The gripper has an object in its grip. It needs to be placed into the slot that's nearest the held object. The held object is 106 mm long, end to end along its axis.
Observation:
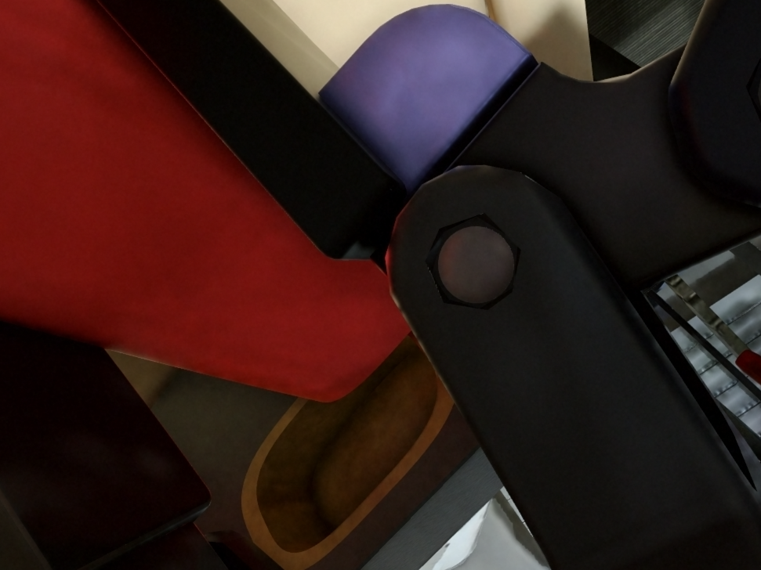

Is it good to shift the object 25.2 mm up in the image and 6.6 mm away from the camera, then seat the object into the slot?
No. That move goes the wrong way. Tilt the object's rear end 4 degrees down in the image and 5 degrees toward the camera, pivoting on its leading end. Shift the object 25.2 mm down in the image and 6.6 mm away from the camera. Then slide it straight in.
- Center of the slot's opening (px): x=339, y=441
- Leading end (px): x=384, y=292
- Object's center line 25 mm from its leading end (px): x=263, y=241
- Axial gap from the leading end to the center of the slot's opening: 3.5 mm
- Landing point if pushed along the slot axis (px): x=397, y=296
